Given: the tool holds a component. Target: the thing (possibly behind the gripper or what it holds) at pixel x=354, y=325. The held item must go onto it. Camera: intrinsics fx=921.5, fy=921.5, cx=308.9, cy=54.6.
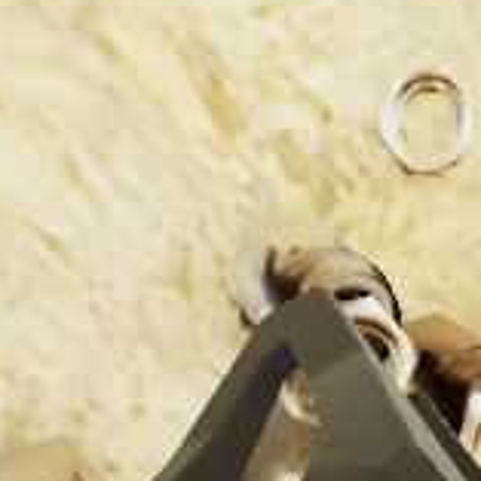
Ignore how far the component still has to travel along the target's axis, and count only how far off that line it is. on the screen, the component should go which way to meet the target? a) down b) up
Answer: b

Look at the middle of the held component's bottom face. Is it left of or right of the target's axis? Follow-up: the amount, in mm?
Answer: 6.8 mm left

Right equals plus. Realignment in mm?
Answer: 6.8 mm

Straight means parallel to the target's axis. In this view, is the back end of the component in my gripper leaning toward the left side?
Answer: Yes

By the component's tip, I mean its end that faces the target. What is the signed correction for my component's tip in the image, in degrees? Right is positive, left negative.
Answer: -10°

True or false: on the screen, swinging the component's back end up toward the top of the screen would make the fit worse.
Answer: False

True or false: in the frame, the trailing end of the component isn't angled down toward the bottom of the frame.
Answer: False
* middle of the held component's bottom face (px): (341, 361)
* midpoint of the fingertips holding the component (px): (345, 358)
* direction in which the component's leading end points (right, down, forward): [-0.19, -0.25, 0.95]
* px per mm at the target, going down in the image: 4.9
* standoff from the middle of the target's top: 9.2 mm
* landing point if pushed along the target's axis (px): (322, 345)
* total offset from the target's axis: 7.6 mm
